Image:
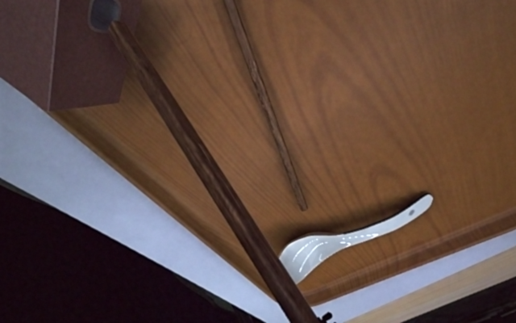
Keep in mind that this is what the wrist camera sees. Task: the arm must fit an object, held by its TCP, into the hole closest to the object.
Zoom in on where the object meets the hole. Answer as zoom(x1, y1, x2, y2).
zoom(60, 0, 220, 160)
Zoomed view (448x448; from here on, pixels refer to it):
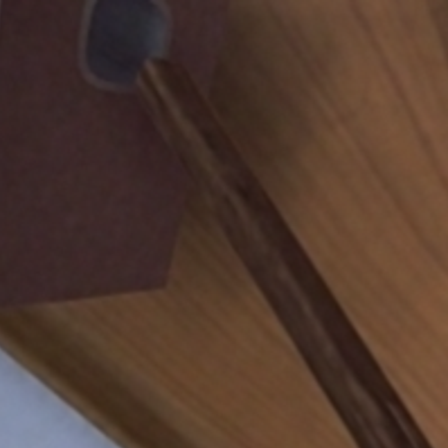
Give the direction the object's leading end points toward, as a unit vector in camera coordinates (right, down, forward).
[-0.56, -0.80, 0.22]
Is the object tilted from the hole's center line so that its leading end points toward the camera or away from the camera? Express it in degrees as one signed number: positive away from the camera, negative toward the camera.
7.8
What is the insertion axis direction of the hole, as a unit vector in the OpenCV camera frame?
[-0.82, -0.55, 0.16]
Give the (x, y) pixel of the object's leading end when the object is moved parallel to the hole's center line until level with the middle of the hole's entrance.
(96, 36)
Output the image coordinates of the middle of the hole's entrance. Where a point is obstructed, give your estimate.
(127, 41)
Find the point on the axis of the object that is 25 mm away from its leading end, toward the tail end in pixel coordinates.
(253, 223)
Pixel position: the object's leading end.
(159, 77)
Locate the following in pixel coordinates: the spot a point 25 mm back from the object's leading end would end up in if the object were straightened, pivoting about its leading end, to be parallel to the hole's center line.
(313, 174)
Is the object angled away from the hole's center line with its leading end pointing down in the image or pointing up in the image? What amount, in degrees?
20.0° up
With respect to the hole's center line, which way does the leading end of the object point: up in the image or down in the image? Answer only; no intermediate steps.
up
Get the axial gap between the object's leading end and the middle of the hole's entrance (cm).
1.1
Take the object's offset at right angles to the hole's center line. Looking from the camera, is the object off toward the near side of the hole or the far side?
Near side
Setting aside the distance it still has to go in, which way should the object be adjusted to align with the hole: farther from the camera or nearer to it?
Farther
